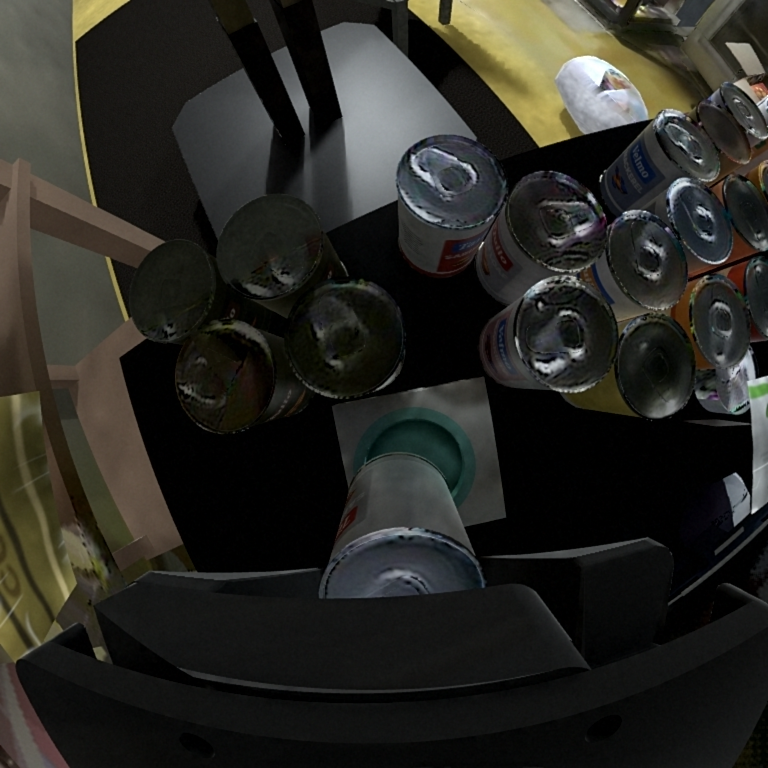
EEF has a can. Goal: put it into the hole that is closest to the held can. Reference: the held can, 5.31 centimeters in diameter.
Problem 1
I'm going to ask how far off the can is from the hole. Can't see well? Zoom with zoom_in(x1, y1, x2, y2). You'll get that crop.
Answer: zoom_in(290, 380, 540, 630)
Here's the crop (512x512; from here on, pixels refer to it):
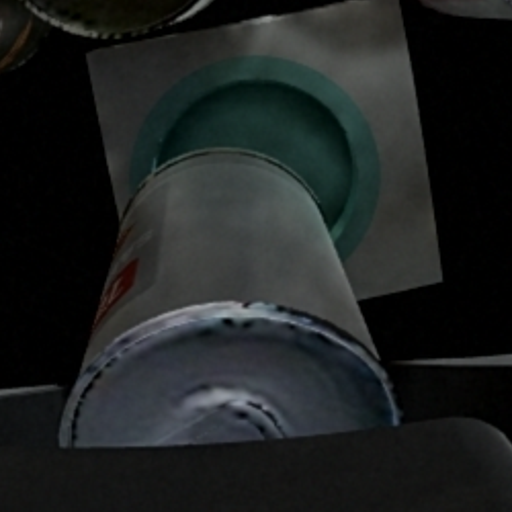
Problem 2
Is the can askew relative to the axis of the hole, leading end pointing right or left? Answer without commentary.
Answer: left
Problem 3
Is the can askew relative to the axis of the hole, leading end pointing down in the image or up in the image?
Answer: up
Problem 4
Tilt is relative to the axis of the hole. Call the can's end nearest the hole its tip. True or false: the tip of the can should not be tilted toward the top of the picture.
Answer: True
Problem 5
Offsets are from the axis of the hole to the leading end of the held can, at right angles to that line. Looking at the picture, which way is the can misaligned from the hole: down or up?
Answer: Down
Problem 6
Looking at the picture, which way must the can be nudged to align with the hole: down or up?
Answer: Up
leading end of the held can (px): (222, 248)
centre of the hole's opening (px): (255, 181)
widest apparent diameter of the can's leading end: 211 px
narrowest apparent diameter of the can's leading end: 192 px
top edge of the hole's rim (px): (256, 78)
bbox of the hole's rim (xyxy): [151, 78, 358, 278]
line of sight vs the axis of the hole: 13°
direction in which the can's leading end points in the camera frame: [0.02, -0.09, 1.00]
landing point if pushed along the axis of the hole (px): (224, 217)
